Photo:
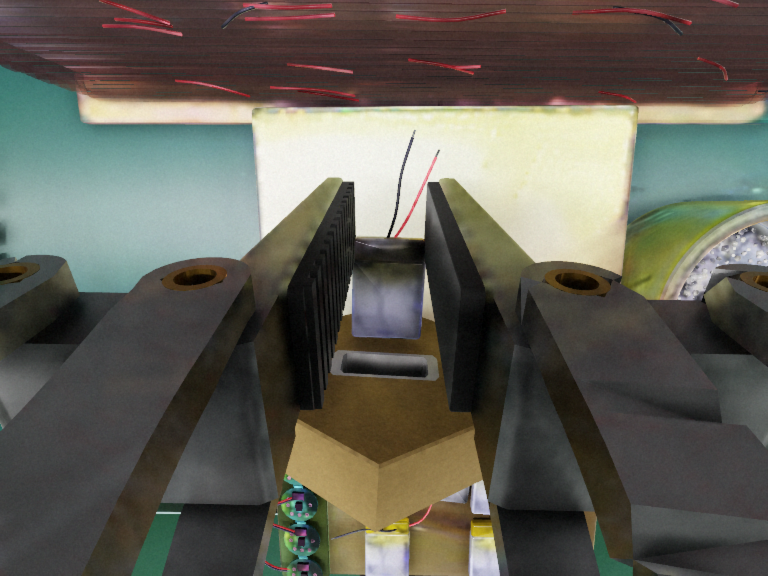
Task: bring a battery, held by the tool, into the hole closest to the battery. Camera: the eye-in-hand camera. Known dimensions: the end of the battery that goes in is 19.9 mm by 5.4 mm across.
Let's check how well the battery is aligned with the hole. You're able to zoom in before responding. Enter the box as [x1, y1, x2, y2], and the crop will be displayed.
[220, 60, 570, 410]
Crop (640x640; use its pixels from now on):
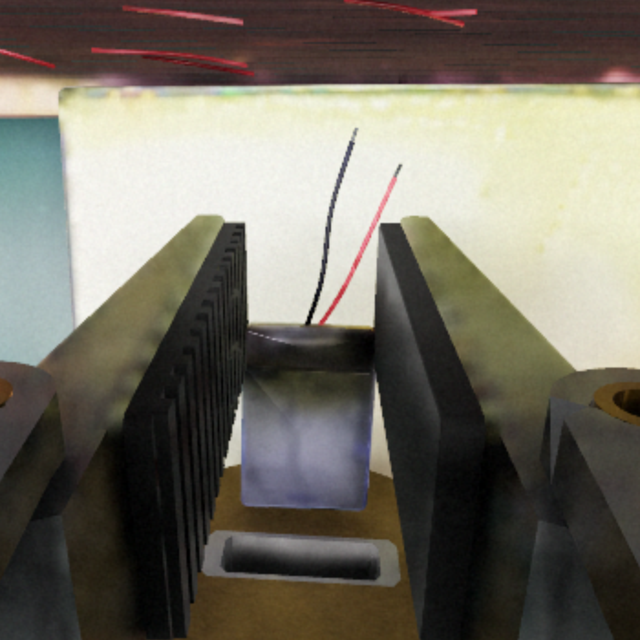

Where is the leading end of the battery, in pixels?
(303, 503)

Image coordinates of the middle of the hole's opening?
(301, 557)

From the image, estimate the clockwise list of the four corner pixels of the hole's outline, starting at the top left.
(226, 535), (378, 543), (381, 581), (218, 571)

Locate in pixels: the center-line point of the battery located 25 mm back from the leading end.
(310, 351)

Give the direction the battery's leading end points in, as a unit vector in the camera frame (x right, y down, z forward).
[-0.04, 0.94, 0.33]

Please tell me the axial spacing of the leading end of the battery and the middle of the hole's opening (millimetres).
2

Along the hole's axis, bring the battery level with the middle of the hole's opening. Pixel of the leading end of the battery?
(303, 512)

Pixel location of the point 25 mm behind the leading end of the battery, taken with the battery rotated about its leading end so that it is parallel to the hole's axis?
(311, 360)

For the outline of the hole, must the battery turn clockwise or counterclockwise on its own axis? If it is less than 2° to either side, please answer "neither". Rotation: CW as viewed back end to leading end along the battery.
neither

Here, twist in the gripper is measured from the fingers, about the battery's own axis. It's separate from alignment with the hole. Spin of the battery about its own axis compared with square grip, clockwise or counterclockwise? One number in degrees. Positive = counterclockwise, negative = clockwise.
0

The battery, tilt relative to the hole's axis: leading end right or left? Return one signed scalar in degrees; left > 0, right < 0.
-1

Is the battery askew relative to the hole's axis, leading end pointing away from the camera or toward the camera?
Toward

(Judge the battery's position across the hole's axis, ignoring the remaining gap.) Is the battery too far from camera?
Yes

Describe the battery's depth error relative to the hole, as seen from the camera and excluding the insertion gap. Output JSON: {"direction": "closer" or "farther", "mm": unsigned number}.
{"direction": "farther", "mm": 11}
